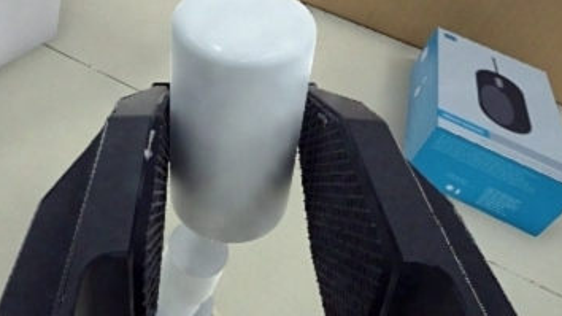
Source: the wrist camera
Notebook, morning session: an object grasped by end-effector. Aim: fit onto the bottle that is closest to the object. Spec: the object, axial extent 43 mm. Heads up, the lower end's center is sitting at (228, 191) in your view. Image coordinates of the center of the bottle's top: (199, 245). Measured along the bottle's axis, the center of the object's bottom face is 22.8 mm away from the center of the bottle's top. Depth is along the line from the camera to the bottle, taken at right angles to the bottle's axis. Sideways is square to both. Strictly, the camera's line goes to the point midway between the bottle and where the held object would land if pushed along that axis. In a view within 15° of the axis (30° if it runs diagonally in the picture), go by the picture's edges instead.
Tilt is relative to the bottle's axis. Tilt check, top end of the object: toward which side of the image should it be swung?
Right

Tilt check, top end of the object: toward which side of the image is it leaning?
Left

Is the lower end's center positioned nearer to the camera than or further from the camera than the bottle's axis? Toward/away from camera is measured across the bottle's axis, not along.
Nearer

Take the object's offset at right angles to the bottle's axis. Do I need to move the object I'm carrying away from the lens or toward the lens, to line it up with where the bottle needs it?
I need to move it away from the lens.

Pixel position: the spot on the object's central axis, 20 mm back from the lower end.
(235, 118)

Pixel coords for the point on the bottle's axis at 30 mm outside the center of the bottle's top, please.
(236, 162)

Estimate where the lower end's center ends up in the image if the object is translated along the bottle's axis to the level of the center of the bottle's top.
(201, 252)

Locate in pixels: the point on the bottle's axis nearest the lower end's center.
(226, 184)
